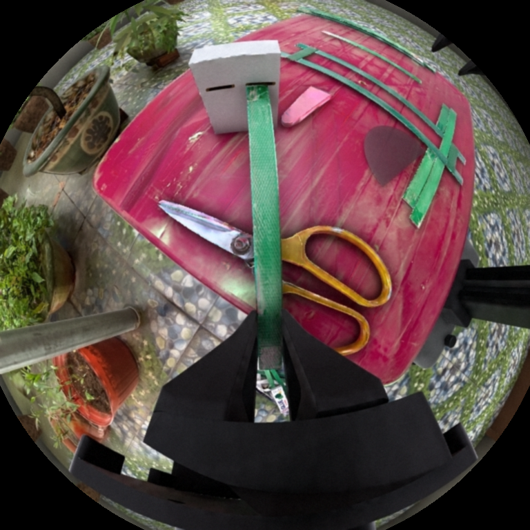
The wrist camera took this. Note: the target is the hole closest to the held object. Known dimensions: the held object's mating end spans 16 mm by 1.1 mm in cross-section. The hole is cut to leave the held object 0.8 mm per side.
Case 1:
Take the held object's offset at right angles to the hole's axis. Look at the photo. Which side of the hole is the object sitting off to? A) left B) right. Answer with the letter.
A
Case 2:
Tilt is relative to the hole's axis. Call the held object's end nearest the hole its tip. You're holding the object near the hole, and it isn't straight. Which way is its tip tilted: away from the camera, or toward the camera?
toward
